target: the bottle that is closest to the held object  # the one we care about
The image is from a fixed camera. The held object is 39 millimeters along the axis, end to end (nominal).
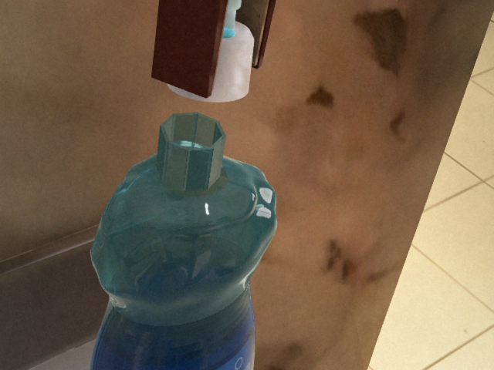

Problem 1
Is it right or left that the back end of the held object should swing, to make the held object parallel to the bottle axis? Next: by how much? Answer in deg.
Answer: Right, 1°
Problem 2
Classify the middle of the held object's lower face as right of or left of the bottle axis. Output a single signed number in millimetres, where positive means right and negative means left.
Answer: 3.5
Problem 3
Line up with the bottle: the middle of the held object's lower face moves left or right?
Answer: Left
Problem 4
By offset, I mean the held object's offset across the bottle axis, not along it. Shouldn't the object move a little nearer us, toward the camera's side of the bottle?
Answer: Yes
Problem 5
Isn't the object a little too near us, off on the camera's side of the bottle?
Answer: No
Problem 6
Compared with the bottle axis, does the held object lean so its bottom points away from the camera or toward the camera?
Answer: Toward
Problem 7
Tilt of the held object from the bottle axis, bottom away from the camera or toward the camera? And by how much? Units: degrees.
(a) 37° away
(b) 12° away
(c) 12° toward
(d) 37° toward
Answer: c
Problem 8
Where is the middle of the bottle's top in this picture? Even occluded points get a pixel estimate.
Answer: (193, 130)
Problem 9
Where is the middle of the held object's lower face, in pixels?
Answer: (207, 85)
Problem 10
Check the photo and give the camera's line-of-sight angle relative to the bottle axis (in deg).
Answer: 54°
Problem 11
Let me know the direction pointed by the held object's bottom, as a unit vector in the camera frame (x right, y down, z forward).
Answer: [-0.11, 0.88, 0.46]
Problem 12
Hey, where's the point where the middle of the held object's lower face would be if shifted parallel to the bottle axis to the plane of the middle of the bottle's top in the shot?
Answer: (203, 123)
